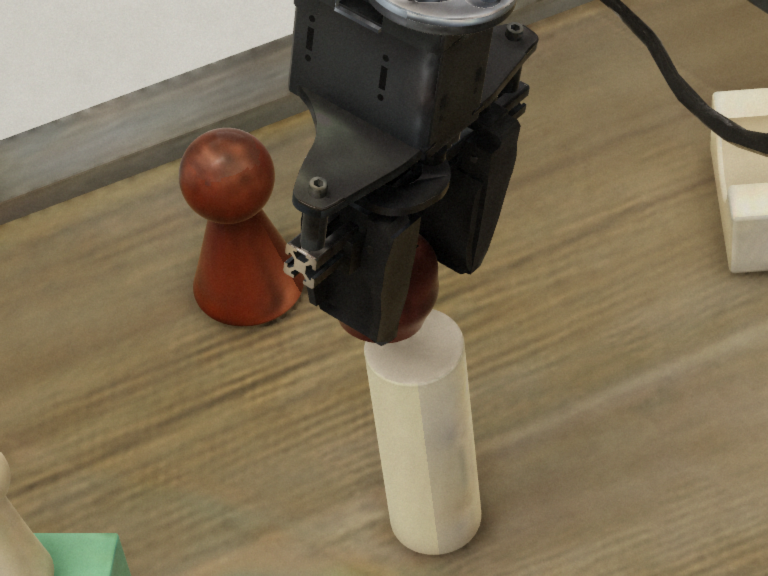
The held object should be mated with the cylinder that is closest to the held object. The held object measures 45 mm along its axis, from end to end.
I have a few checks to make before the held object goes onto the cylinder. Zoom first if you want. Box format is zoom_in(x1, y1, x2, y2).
zoom_in(290, 220, 540, 470)
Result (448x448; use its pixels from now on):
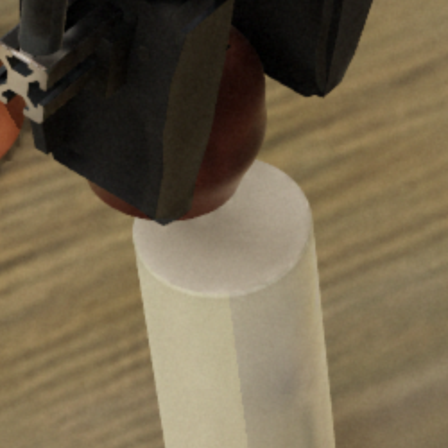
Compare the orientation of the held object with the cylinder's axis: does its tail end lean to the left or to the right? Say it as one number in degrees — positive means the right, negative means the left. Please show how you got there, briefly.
Lower end at (162, 170)
10 mm back along its center line: (165, 122)
If it were straight, that would be at (157, 130)
The difference has a component of 9.2 px to the right
At about 6.27 px/mm, that's 9.2 / 6.27 = 1.5 mm
Its tail end leans asin(1.5 / 10) = 9° that way, so its lower end points to the left
Answer: 9
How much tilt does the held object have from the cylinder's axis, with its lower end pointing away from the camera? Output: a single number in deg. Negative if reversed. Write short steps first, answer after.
If it were straight, the held object would be seen about 40° from end-on
It's seen about 50° from end-on
Its tail end leans 50 - 40 = 10° further from the camera, so its lower end points nearer to the camera
Answer: -10
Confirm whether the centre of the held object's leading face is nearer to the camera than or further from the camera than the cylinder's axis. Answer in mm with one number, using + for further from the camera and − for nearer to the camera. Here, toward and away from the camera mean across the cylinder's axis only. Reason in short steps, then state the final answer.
Lower end at (162, 170), cylinder at (222, 222)
Gap along the axis ≈ 12.4 mm
Pushed straight on, it lands at (169, 218)
Its miss has a component of 11.1 px further from the camera
Scale that way ≈ 4.75 px/mm
Offset = 11.1 / 4.75 = 2.3 mm
Answer: 2.3
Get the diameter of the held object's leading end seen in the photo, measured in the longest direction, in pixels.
161
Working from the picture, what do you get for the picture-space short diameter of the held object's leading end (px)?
104
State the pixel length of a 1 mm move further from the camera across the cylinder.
4.8
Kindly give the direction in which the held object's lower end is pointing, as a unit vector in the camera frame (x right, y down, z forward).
[-0.04, 0.77, 0.64]
